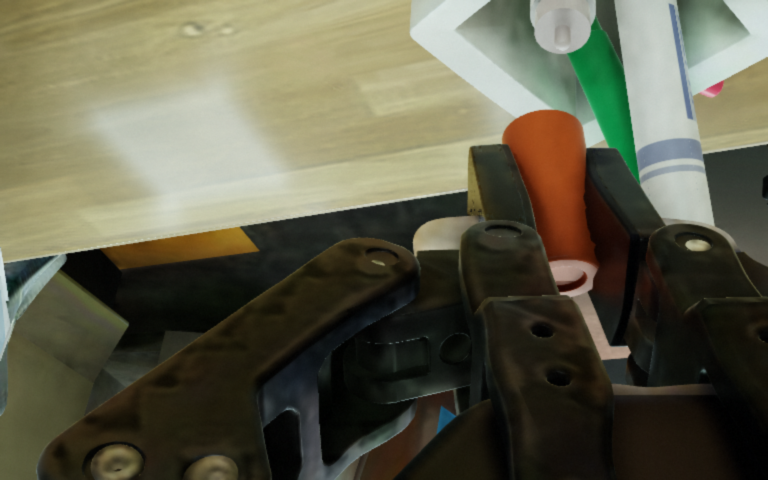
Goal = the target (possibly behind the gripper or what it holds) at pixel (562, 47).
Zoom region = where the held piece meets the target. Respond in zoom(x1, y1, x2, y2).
zoom(380, 30, 660, 310)
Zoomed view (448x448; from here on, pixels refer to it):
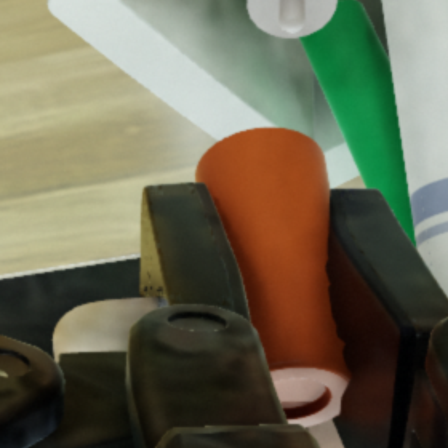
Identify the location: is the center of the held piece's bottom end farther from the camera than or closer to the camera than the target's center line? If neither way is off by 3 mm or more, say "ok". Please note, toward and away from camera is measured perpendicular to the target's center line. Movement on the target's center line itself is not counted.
ok
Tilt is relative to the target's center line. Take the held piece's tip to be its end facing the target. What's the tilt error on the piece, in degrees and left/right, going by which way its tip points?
5° left
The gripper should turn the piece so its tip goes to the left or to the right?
So the tip goes to the right.
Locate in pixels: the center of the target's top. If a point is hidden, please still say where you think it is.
(292, 28)
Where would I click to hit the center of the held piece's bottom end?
(259, 169)
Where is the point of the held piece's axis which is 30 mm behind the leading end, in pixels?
(287, 377)
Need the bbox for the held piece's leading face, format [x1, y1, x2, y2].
[195, 125, 325, 209]
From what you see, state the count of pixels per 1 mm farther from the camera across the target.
5.4
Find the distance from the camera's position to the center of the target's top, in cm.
19.4 cm
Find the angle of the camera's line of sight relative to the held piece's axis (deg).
51 degrees
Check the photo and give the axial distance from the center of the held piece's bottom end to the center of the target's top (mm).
25.6 mm
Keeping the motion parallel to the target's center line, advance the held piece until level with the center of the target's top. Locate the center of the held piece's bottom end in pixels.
(255, 20)
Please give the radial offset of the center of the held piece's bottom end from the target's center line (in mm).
5.2 mm
